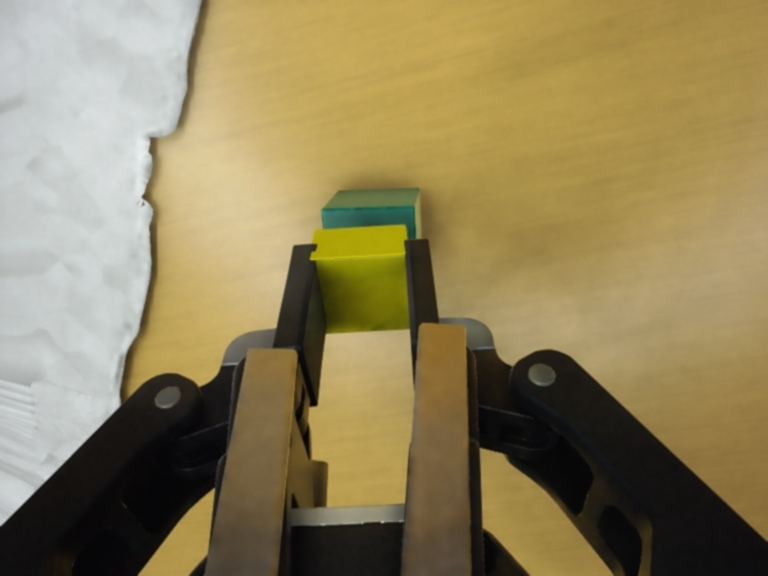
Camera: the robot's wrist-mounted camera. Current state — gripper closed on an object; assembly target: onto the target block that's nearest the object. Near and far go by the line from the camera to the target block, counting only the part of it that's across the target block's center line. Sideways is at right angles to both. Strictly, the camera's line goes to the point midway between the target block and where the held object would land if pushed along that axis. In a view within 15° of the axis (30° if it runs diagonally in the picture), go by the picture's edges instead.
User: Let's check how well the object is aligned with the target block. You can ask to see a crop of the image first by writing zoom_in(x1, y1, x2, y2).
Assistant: zoom_in(260, 180, 460, 380)
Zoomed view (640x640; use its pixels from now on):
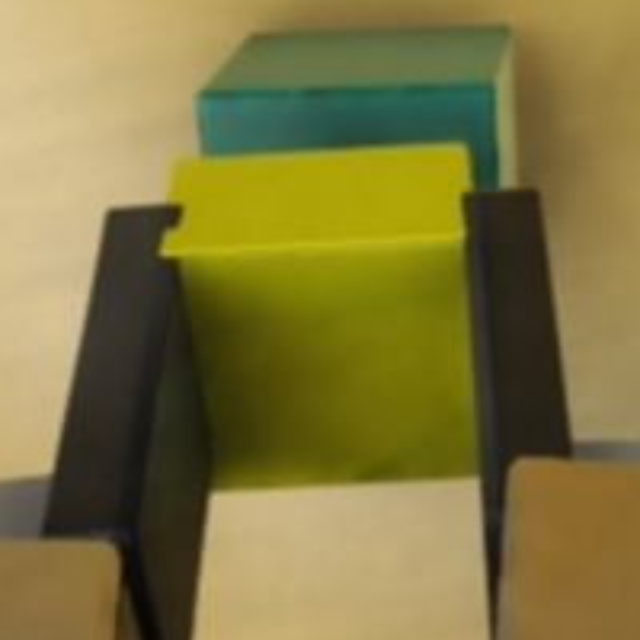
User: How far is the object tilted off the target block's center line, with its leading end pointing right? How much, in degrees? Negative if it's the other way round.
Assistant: -13
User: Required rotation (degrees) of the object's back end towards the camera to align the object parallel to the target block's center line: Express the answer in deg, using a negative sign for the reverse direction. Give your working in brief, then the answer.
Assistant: Leading end at (331, 271)
10 mm back along its center line: (330, 338)
If it were straight, that would be at (313, 311)
The difference has a component of 20.1 px away from the camera
At about 10.68 px/mm, that's 20.1 / 10.68 = 1.9 mm
Its back end leans asin(1.9 / 10) = 11° that way, so its leading end points towards the camera
Final answer: 11
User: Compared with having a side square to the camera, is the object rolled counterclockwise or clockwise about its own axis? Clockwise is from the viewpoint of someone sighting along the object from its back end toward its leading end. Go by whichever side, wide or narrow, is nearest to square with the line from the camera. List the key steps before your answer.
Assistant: Across its leading end, its midline runs from (190, 279) to (472, 262)
Square to the camera, that would run from (189, 268) to (471, 273)
So it's rolled about 5° counterclockwise
Final answer: counterclockwise
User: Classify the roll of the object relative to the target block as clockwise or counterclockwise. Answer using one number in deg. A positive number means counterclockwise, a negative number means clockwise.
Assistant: -1
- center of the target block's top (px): (352, 225)
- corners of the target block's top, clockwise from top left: (191, 91), (496, 82), (507, 353), (220, 357)
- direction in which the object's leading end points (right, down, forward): [-0.02, -0.61, 0.79]
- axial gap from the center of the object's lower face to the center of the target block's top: 14.2 mm
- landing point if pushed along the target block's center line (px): (352, 221)
